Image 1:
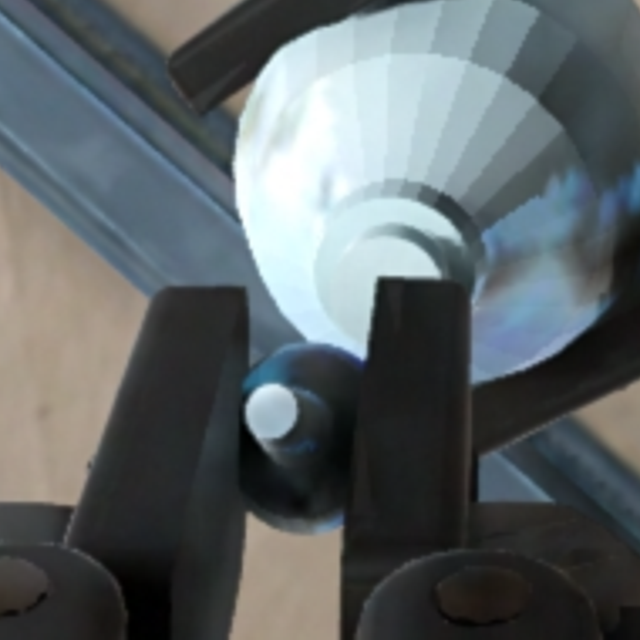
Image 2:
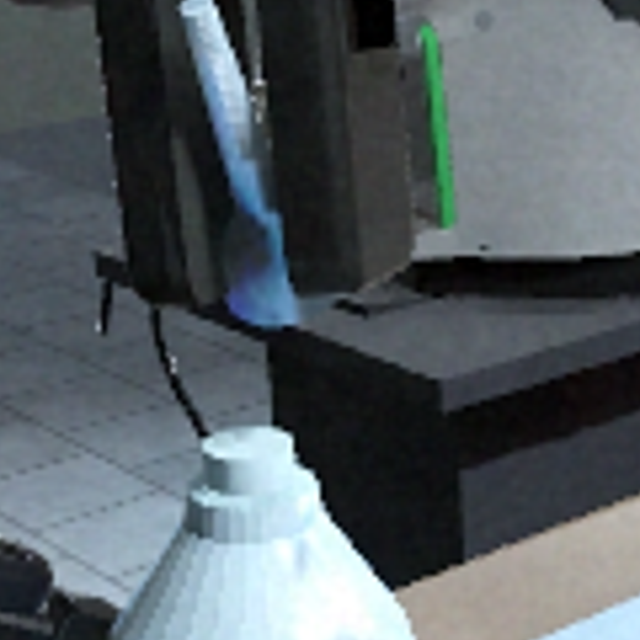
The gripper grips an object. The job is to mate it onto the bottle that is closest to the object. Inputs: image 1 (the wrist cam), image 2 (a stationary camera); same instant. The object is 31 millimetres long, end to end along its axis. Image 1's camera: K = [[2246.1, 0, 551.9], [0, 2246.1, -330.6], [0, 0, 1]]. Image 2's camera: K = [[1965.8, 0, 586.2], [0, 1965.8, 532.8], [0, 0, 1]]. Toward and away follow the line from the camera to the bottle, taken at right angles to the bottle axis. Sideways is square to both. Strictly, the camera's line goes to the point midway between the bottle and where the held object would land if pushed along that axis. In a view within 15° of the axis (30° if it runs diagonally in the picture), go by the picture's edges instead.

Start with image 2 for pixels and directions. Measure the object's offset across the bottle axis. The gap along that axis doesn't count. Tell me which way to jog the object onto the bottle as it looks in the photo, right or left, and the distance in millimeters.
Left, 5.3 millimeters
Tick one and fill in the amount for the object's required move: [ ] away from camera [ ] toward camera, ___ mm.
Toward camera, 4.2 mm
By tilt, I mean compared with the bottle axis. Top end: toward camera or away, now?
toward
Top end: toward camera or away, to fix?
away
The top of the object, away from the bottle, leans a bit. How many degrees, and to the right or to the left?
11.3° to the left
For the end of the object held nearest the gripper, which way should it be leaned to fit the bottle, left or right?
right
